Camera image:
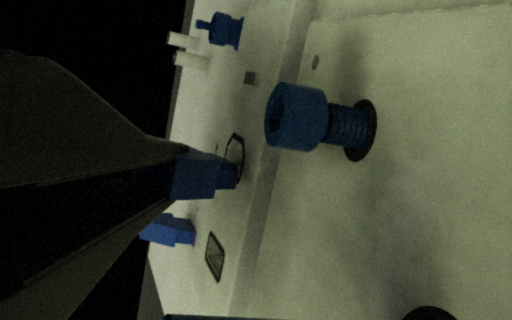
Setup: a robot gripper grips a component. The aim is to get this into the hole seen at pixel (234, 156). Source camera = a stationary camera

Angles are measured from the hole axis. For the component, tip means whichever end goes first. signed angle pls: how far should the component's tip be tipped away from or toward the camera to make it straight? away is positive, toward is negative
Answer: -26°

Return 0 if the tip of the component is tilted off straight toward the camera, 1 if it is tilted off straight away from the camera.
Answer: 1

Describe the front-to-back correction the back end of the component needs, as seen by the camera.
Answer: Leaning away from the camera

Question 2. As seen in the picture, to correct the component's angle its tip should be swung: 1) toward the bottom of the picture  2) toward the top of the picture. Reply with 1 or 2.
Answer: 1

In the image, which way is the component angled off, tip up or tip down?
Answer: Tip up

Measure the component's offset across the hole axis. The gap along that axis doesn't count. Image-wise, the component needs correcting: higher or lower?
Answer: Higher

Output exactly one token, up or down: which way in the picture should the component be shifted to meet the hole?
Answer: up

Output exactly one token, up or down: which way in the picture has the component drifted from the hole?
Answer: down

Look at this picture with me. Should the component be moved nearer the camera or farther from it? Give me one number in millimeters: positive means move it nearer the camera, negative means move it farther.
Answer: -12.1 mm

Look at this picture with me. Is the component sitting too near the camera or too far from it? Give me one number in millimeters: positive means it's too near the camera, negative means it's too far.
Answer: +12.1 mm
